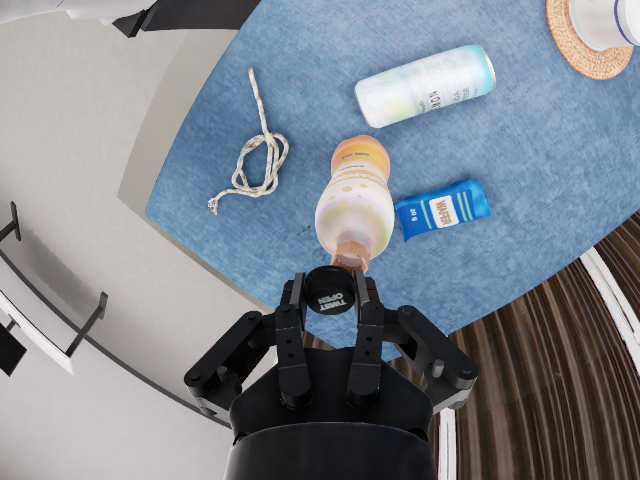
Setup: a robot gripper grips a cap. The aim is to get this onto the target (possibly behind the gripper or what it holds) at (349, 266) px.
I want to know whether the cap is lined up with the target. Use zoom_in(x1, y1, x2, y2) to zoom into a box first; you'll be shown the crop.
zoom_in(290, 220, 420, 350)
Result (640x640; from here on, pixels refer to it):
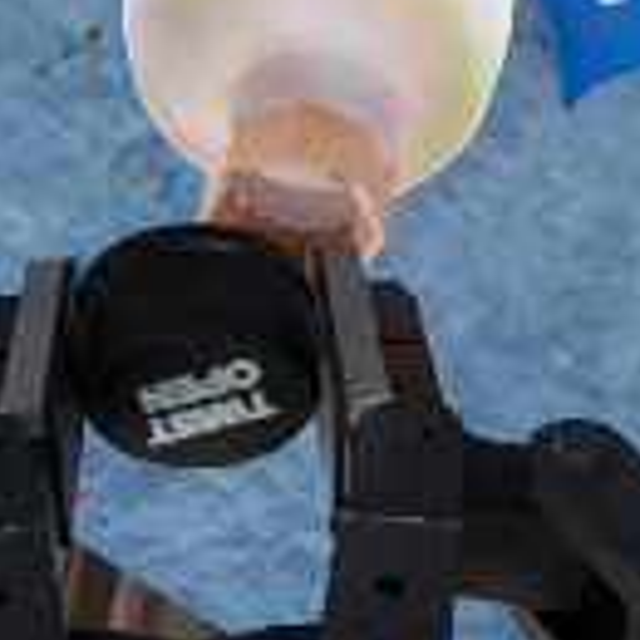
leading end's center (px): (194, 305)
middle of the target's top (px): (291, 231)
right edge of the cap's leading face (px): (314, 310)
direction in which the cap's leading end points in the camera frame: [0.00, -0.67, 0.74]
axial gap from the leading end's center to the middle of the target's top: 19.1 mm
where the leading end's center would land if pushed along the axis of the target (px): (214, 213)
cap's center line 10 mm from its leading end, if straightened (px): (182, 358)

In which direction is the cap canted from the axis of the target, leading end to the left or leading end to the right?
left

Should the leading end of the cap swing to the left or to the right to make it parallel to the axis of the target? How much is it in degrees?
right, 11°

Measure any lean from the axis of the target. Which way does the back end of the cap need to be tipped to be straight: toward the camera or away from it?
The back end needs to be tipped toward the camera.

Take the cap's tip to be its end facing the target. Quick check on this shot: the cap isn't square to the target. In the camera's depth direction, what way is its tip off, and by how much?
Toward the camera, 4°

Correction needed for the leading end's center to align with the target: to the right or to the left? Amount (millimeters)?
right, 11.5 mm

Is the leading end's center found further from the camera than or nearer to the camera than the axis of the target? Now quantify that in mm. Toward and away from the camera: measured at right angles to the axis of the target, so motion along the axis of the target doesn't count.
nearer, 0.8 mm
